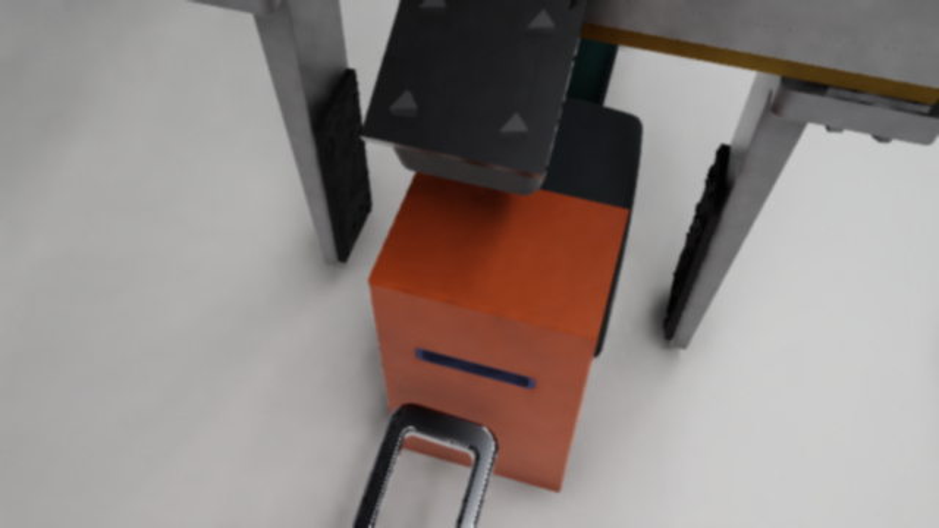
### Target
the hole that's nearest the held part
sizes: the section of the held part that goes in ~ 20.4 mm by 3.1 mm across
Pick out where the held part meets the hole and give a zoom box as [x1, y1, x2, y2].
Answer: [330, 248, 610, 528]
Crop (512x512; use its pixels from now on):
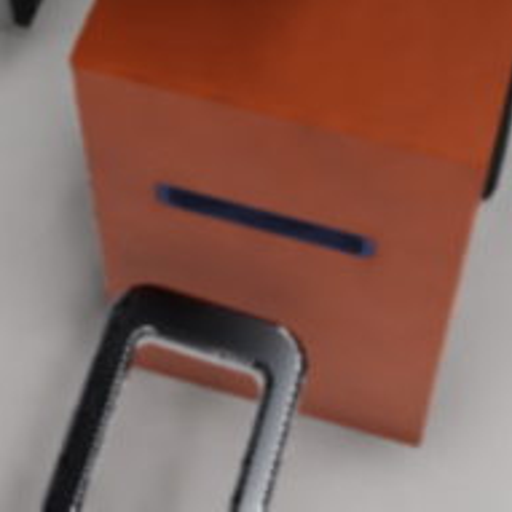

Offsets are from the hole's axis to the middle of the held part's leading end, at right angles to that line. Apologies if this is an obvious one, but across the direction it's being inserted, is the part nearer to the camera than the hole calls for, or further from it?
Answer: nearer

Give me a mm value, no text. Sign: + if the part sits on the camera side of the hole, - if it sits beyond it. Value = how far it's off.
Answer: 3.4

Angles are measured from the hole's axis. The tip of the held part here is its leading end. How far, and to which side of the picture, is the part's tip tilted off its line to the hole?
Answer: 2° to the left

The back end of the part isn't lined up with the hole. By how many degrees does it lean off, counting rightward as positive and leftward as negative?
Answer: +2°

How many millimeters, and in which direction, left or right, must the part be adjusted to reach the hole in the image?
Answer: 1.7 mm, right

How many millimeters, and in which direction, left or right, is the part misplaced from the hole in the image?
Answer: 1.7 mm, left

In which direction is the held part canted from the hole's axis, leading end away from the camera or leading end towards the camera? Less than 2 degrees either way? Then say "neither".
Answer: towards

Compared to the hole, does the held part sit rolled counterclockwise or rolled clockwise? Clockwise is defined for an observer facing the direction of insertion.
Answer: clockwise

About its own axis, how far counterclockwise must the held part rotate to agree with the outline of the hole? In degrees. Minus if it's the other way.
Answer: 9
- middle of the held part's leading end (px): (217, 307)
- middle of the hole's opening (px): (264, 220)
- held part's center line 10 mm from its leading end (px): (188, 401)
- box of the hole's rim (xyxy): [166, 185, 363, 256]
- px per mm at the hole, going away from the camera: 4.4
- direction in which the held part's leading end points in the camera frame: [0.27, -0.81, 0.52]
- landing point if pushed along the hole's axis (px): (253, 201)
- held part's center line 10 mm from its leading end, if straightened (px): (186, 398)
